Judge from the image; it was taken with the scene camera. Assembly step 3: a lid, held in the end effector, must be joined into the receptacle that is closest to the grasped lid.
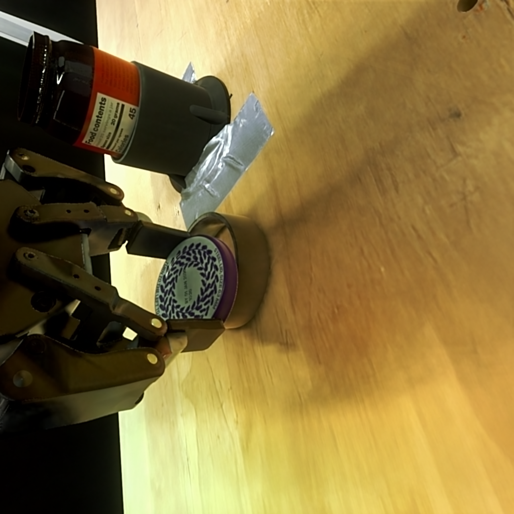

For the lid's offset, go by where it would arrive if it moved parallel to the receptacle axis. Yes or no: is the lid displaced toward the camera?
Yes

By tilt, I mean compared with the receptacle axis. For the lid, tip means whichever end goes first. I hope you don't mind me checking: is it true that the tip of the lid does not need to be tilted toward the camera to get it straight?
No

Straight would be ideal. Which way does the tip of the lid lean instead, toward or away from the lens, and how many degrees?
Away from the lens, 9°

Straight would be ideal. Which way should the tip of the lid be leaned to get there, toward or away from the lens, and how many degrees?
Toward the lens, 9°

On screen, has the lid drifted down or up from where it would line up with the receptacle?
Down

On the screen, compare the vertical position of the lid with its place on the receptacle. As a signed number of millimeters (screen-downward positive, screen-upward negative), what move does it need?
-12.1 mm

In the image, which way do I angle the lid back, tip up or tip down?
Tip up

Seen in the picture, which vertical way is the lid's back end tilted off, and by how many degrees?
Up, 9°

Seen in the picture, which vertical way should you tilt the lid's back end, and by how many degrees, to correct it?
Down, 9°
